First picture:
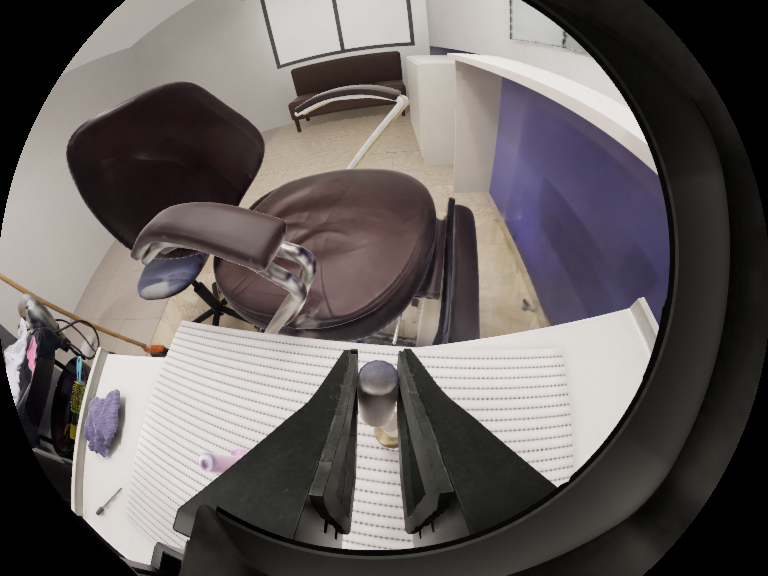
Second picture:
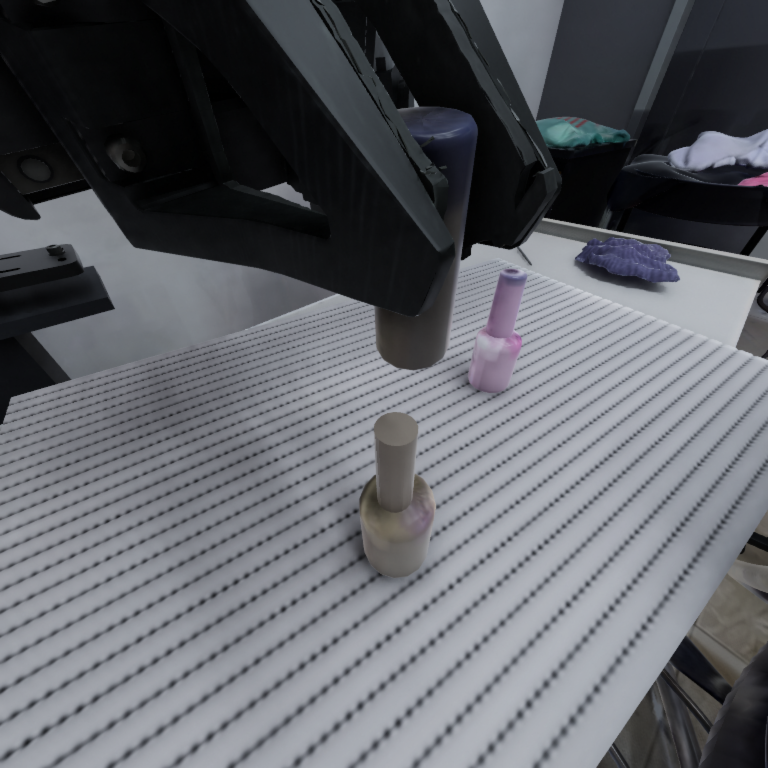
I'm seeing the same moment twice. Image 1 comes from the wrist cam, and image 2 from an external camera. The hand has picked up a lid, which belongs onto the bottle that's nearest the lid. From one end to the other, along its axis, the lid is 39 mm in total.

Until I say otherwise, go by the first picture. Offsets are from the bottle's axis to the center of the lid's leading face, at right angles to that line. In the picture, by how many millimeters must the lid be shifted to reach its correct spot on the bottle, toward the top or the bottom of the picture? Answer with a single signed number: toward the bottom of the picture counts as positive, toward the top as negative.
+1 mm
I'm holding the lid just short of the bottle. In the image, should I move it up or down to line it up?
down
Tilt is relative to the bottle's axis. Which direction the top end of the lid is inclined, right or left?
It is inclined to the right.
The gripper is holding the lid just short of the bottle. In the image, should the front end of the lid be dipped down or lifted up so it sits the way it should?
up
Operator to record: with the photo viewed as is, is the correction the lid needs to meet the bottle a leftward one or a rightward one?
Rightward
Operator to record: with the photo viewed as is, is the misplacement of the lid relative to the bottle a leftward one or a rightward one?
Leftward
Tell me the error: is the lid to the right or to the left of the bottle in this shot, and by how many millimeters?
To the left, 3 millimeters
